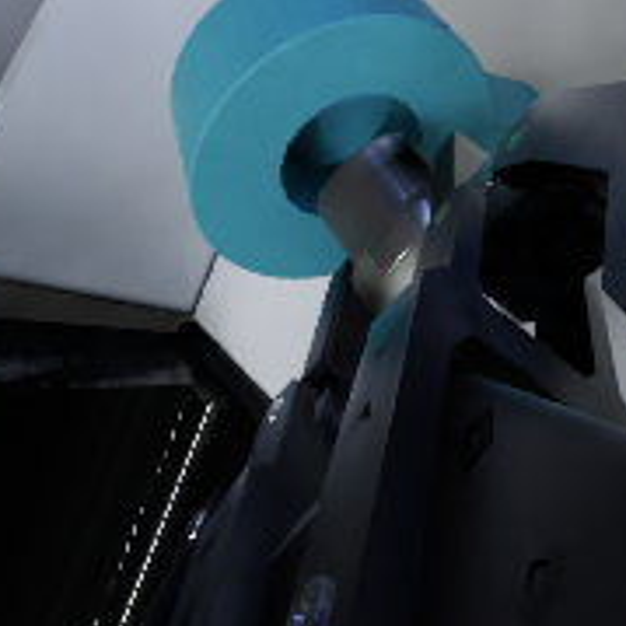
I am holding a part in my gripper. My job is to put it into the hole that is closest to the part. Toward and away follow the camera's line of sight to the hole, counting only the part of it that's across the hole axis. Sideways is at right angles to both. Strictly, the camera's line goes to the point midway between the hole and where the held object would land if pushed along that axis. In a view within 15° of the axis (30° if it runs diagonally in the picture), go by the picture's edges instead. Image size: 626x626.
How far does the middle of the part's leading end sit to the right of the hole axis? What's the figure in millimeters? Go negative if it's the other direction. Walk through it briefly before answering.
Leading end at (361, 172), hole at (354, 157)
Gap along the axis ≈ 5.2 mm
Pushed straight in, it lands at (353, 158)
Its miss has a component of 0.5 px left
Scale that way ≈ 4.41 px/mm
Offset = 0.5 / 4.41 = 0.1 mm
Answer: -0.1

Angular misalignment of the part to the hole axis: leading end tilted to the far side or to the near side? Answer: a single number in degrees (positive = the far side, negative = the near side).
-22

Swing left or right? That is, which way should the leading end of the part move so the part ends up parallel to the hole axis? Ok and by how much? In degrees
Right, 10°
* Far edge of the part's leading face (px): (368, 193)
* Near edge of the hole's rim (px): (326, 106)
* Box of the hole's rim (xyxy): [281, 93, 421, 217]
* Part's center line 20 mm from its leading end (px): (419, 242)
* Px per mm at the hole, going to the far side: 3.1
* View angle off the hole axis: 45°
